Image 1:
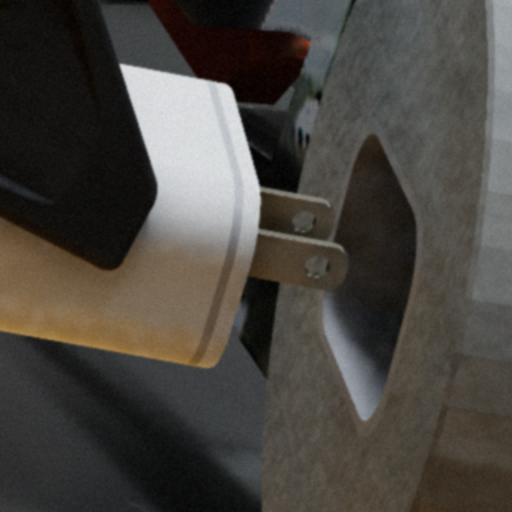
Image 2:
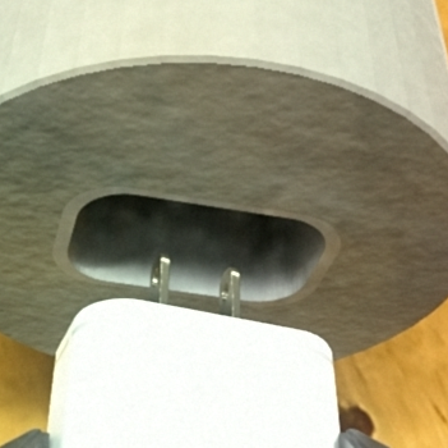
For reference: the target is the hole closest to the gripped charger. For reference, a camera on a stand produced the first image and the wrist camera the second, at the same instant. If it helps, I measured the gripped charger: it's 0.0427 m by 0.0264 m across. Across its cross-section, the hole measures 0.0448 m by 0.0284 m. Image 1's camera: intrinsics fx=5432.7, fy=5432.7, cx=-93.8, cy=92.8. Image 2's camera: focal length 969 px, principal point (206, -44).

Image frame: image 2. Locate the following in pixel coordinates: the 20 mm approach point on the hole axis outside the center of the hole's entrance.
(193, 359)

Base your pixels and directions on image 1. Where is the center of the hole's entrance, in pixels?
(368, 274)

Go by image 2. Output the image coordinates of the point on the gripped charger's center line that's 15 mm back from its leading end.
(194, 347)

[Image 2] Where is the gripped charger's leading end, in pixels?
(194, 264)

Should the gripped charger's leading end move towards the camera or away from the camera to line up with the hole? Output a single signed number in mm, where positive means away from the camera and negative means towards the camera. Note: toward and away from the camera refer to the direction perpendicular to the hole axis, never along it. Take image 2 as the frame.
3

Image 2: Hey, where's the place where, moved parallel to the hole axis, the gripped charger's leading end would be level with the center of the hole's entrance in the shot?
(195, 242)

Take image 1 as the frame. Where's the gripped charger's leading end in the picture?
(339, 246)

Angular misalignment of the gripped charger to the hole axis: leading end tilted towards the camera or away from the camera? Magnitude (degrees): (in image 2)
0 deg

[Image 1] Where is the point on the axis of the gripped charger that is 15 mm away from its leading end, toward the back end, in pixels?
(228, 226)

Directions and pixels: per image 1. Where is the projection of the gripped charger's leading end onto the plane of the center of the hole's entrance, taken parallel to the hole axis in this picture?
(372, 252)

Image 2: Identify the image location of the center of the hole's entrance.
(195, 251)

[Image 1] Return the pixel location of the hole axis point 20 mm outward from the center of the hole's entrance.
(219, 248)

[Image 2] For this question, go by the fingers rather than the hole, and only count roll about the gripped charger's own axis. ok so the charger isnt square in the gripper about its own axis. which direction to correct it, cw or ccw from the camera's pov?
ccw

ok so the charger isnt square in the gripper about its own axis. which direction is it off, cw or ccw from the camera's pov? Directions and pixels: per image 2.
cw

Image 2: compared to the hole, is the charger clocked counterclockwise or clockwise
clockwise

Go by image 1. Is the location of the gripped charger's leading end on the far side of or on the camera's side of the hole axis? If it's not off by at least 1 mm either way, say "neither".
neither
